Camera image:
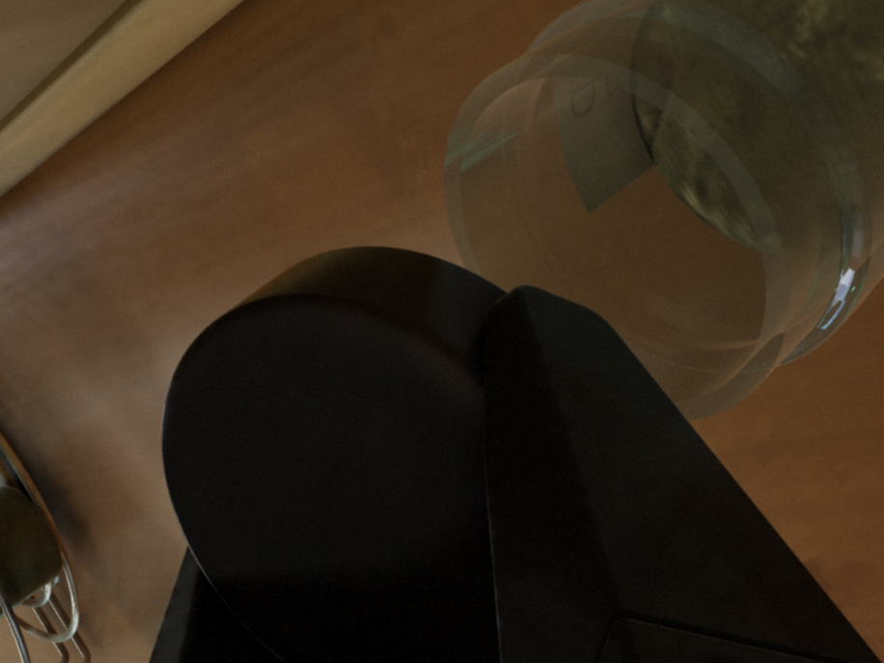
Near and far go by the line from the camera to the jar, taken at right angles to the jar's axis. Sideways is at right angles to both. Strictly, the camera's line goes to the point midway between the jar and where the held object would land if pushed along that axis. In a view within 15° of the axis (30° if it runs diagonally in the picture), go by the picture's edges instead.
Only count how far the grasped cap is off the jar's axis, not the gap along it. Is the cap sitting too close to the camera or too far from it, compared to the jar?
Too far
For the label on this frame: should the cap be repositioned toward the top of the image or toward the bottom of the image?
Top
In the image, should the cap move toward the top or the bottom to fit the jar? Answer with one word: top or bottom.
top
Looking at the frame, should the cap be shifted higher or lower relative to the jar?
Higher
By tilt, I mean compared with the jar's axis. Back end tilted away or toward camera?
toward
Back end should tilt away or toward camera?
away
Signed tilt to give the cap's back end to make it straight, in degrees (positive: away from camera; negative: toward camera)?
+15°
